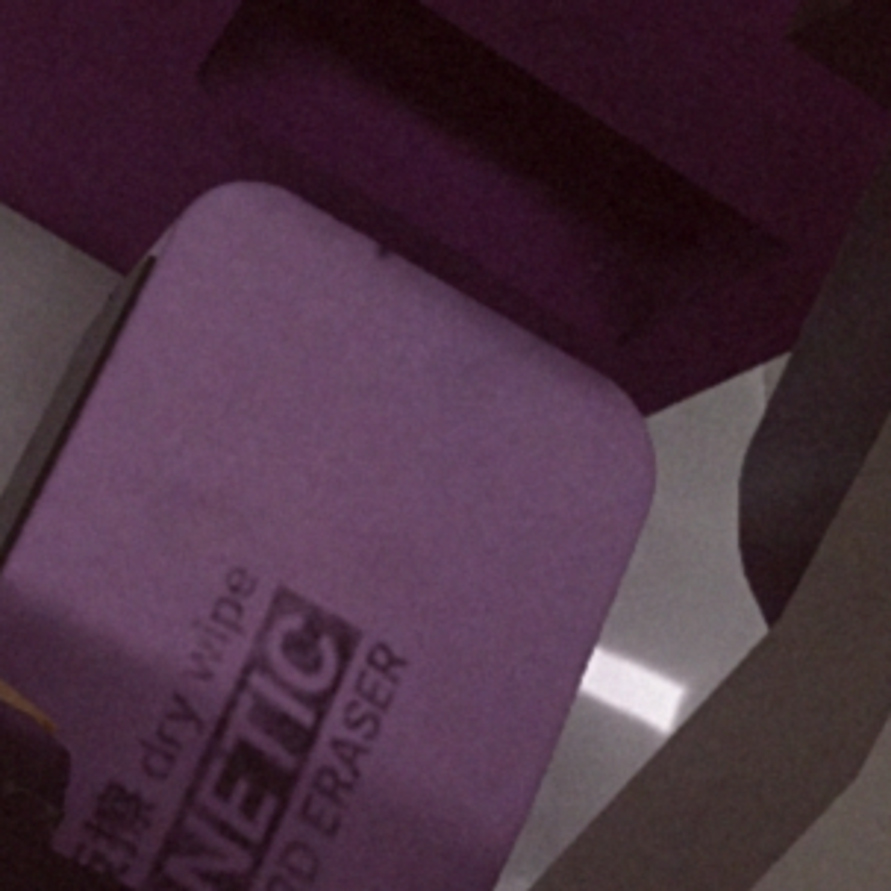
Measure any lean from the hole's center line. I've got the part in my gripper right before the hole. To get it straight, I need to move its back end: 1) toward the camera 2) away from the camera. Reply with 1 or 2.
1
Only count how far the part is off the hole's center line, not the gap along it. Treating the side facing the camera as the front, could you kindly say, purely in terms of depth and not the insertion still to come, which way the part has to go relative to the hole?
Toward the front
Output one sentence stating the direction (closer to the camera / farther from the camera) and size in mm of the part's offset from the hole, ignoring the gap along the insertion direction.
The part is 10.4 mm farther from the camera.
